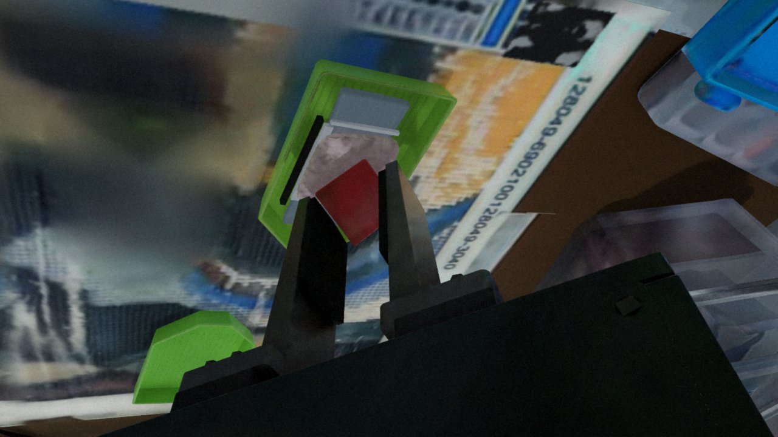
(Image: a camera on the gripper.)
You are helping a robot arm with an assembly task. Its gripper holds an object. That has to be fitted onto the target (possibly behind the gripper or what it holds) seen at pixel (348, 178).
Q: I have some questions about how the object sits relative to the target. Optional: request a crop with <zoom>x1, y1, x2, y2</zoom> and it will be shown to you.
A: <zoom>250, 110, 420, 280</zoom>
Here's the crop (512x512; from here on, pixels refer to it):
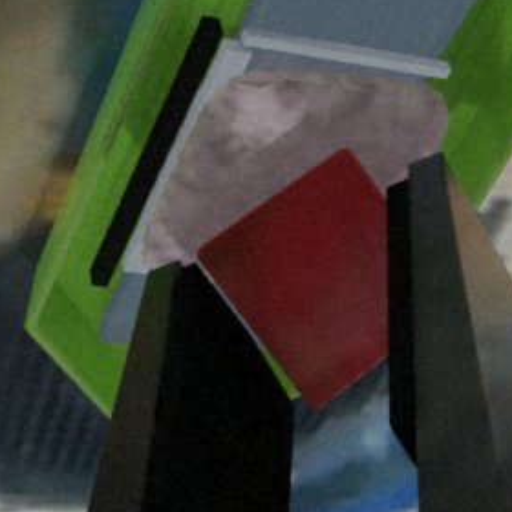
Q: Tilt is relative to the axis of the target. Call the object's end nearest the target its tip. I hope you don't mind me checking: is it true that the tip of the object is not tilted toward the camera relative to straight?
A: Yes
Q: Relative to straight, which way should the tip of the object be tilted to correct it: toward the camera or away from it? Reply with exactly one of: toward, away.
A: toward
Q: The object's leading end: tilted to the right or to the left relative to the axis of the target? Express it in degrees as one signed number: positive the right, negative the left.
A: 14
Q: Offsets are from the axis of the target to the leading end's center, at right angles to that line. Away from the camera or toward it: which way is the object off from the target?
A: away
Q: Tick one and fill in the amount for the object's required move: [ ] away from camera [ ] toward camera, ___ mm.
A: Toward camera, 1 mm
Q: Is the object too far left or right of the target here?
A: right
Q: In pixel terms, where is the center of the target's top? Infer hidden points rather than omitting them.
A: [296, 205]
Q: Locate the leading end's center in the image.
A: [331, 278]
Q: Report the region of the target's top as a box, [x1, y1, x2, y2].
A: [141, 91, 457, 301]
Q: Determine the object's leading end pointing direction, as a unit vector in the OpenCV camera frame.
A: [0.10, -0.40, 0.91]
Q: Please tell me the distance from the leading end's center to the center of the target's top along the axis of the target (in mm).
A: 11 mm
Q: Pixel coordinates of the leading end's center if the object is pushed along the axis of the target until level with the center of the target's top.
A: [313, 205]
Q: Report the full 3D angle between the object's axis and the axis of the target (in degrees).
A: 35 degrees
